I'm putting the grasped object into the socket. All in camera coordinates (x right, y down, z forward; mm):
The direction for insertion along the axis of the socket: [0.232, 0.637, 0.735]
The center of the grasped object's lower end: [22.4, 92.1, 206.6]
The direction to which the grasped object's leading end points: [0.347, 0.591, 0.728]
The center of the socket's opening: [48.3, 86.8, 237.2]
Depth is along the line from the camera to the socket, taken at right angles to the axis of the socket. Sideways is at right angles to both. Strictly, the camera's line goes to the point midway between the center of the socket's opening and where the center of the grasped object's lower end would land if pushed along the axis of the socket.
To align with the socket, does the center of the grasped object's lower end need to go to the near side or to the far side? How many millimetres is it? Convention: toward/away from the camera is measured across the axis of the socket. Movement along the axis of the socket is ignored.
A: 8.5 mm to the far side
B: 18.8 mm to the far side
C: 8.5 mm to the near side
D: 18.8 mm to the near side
B
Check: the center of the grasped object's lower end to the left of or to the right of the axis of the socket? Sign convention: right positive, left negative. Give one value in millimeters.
-25.6
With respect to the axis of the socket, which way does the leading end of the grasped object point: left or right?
right
